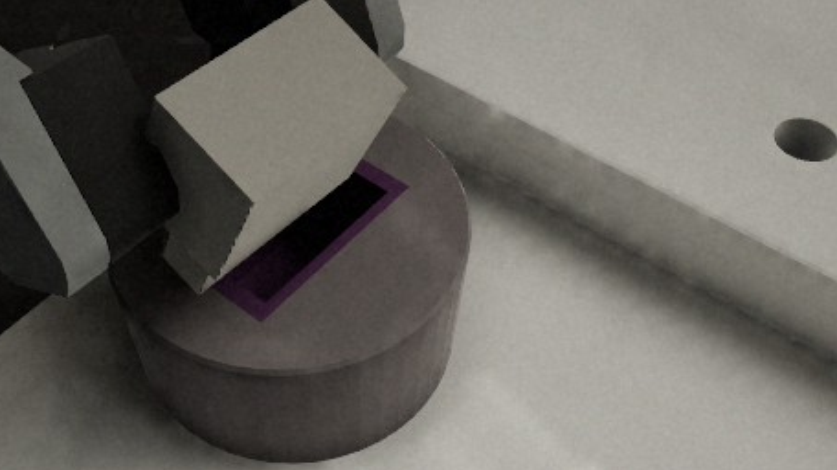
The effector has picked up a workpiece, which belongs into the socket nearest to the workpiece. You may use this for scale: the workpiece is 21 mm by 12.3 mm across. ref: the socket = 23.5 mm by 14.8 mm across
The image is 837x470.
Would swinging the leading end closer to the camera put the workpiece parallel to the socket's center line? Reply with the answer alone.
Yes

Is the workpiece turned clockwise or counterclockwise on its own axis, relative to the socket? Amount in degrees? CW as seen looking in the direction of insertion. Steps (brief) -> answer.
Across its leading end, its midline runs from (202, 204) to (249, 255)
Matched to the socket, that would run from (201, 205) to (249, 255)
So it's rolled about 1° clockwise
Final answer: Clockwise, 1°

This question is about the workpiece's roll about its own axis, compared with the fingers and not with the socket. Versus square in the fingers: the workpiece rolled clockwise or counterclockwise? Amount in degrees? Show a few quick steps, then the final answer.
Across its leading end, its midline runs from (202, 204) to (249, 255)
Square in the fingers, that would run from (202, 205) to (249, 255)
So it's rolled about 0°
Final answer: 0°

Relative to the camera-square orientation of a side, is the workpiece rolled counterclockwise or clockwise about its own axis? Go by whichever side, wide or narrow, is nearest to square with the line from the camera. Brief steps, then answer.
Across its leading end, its midline runs from (202, 204) to (249, 255)
Square to the camera, that would run from (193, 214) to (257, 245)
So it's rolled about 25° clockwise
Final answer: Clockwise

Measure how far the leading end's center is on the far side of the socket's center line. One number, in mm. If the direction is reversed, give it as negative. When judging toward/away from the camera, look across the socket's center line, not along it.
-7.4
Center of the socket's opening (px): (285, 217)
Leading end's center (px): (225, 230)
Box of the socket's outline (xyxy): [180, 141, 388, 302]
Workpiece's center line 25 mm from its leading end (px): (285, 97)
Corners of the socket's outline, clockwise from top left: (180, 243), (303, 141), (388, 191), (265, 302)
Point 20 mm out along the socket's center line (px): (273, 89)
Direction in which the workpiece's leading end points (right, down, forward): [-0.31, 0.30, 0.90]
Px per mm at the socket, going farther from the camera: 5.8
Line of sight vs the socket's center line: 43°
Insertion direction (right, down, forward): [0.04, 0.51, 0.86]
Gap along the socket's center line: 7.1 mm
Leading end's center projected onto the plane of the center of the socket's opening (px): (233, 269)
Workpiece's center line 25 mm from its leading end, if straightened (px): (190, 44)
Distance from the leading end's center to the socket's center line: 10.6 mm
